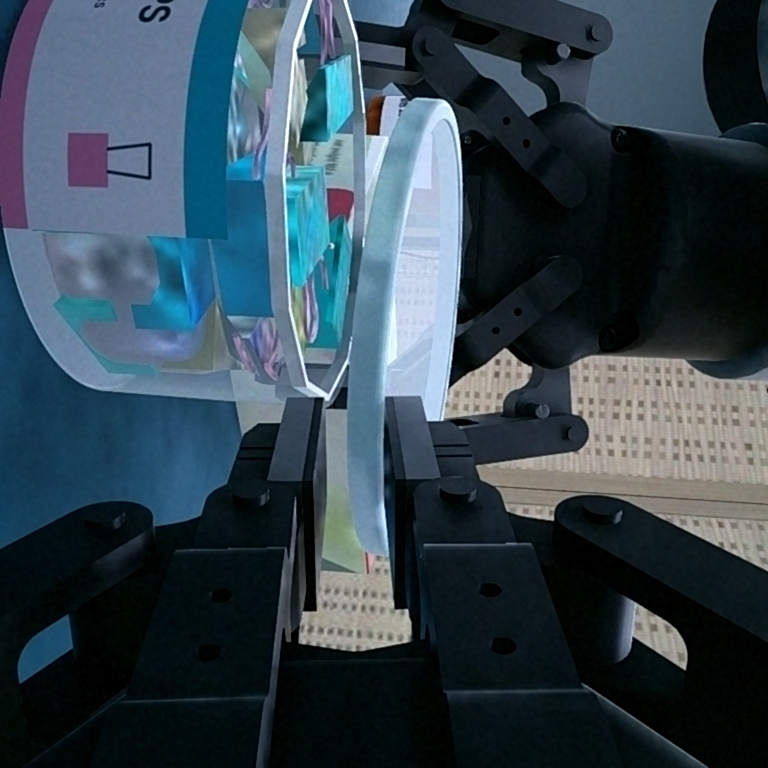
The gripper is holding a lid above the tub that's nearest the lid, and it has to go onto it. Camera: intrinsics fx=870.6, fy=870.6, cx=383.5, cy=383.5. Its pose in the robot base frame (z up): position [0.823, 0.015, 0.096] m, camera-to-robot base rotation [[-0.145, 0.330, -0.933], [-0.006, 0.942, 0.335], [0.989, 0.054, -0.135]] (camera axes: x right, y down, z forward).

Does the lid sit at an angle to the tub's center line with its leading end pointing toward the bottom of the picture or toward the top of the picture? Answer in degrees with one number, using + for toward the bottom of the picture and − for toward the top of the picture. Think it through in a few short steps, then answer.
Leading end at [403, 330]
10 mm back along its center line: [446, 335]
If it were straight, that would be at [446, 332]
The difference has a component of 2.3 px toward the bottom of the picture
At about 4.37 px/mm, that's 2.3 / 4.37 = 0.5 mm
Its back end leans asin(0.5 / 10) = 3° that way, so its leading end points toward the top of the picture
Final answer: -3

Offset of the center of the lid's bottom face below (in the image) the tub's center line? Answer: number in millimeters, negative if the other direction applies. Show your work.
Leading end at [403, 330], tub at [334, 197]
Gap along the axis ≈ 17.5 mm
Pushed straight on, it lands at [329, 327]
Its miss has a component of 130.2 px toward the bottom of the picture
Scale that way ≈ 4.34 px/mm
Offset = 130.2 / 4.34 = 30.0 mm
Final answer: 30.0

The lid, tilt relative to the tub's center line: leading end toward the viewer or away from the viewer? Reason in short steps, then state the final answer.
If it were straight, the lid would be seen about 83° from end-on
It's seen about 80° from end-on
Its back end leans 83 - 80 = 3° toward the viewer, so its leading end points away from the viewer
Final answer: away

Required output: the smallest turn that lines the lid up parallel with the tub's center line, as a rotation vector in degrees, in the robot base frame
[2, -4, 0]

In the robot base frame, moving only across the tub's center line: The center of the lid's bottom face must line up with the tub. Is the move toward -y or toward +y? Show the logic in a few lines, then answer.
Move toward the bottom of the picture ≈ -30.0 mm, along [0.21, 0.98, 0.00]
Move away from the viewer ≈ 2.8 mm, along [-0.98, 0.21, 0.00]
y: -30.0 × 0.98 + 2.8 × 0.21 = -28.8 mm
Final answer: -y

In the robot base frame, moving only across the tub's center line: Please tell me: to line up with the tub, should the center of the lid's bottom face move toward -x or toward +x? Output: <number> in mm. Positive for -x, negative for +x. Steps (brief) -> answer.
Move toward the bottom of the picture ≈ -30.0 mm, along [0.21, 0.98, 0.00]
Move away from the viewer ≈ 2.8 mm, along [-0.98, 0.21, 0.00]
x: -30.0 × 0.21 + 2.8 × -0.98 = -9.0 mm
Final answer: 9.0

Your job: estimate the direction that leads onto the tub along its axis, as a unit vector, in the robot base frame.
[0.00, 0.00, -1.00]

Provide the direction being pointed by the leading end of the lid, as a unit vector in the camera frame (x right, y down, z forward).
[-0.98, -0.11, 0.19]
